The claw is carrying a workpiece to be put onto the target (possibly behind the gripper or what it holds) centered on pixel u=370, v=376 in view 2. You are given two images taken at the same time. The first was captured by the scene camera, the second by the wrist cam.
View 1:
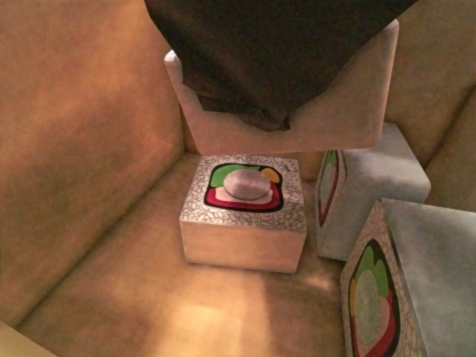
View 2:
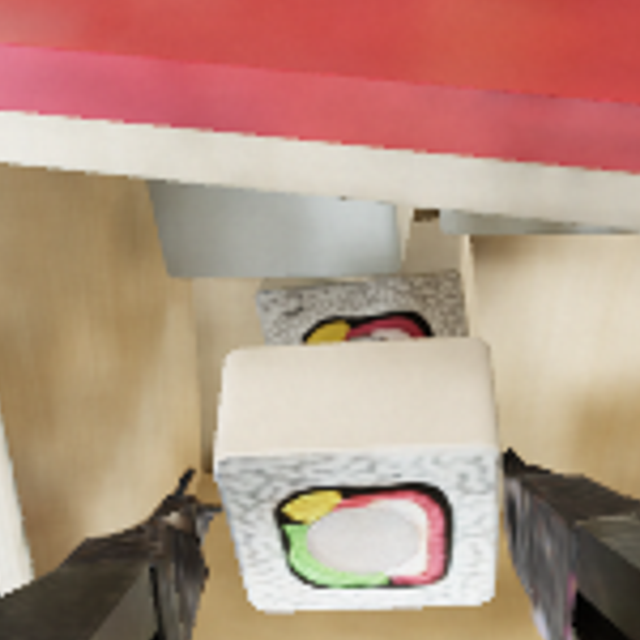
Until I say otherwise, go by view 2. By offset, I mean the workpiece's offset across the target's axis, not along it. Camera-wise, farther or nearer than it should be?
Nearer

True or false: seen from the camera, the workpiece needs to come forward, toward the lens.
False

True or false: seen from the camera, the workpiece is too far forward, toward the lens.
True

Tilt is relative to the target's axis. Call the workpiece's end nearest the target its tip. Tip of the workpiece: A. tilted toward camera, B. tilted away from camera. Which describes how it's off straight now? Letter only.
A

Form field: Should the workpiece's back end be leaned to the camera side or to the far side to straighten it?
The back end should be leaned 12° to the camera side.

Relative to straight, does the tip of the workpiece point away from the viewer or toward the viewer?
toward

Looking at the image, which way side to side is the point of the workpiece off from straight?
Left

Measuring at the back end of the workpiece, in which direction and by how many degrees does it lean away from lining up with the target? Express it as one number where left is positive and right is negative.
-9°

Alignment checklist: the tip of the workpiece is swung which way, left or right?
left

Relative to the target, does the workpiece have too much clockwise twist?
Yes.

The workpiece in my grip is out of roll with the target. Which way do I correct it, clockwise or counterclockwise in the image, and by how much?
Counterclockwise, by 8°.

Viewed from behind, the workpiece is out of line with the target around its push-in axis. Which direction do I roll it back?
Counterclockwise
